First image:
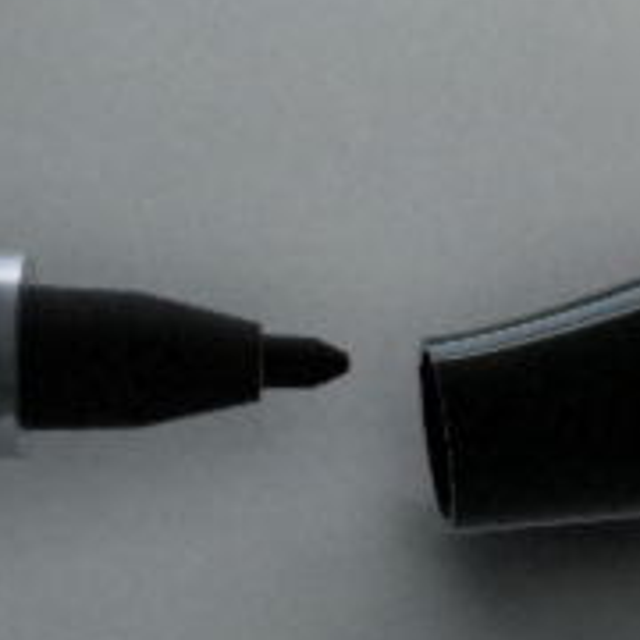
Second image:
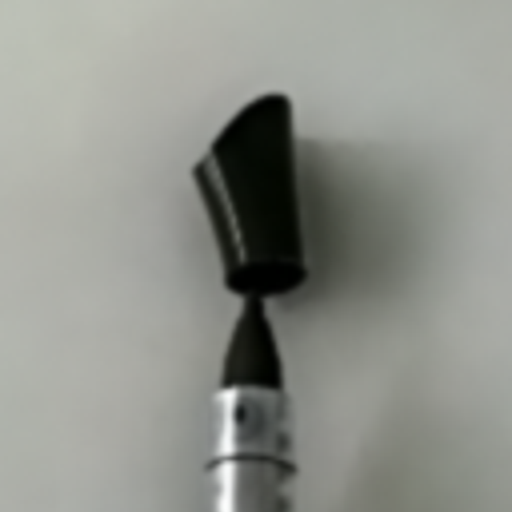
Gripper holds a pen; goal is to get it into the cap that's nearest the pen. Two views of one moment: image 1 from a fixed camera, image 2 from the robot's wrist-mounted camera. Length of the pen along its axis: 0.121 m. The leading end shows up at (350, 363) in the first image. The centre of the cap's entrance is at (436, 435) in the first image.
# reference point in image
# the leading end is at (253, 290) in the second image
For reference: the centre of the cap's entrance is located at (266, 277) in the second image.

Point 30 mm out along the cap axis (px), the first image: (50, 487)
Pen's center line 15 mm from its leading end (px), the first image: (149, 359)
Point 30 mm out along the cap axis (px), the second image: (285, 425)
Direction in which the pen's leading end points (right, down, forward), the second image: [0.01, -0.85, 0.53]
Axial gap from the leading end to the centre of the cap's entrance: 6.2 mm
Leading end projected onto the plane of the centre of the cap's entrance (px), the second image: (249, 261)
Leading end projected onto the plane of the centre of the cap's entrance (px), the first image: (431, 353)
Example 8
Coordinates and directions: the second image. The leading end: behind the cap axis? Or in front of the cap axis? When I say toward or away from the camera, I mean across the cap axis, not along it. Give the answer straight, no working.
In front
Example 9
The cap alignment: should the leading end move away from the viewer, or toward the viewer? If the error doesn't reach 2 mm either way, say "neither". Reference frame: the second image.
Away
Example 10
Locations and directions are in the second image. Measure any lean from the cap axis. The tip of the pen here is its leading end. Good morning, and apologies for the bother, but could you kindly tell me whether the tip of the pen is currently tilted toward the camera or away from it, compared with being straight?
Away
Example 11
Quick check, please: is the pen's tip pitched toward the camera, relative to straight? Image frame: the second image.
No
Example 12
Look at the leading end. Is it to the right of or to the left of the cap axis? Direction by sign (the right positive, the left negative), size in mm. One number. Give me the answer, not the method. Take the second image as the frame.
-2.7
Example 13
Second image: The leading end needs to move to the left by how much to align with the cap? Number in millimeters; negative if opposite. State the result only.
-2.7
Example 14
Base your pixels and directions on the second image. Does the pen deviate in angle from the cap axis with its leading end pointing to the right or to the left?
Right
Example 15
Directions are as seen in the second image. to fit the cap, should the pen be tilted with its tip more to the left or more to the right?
left
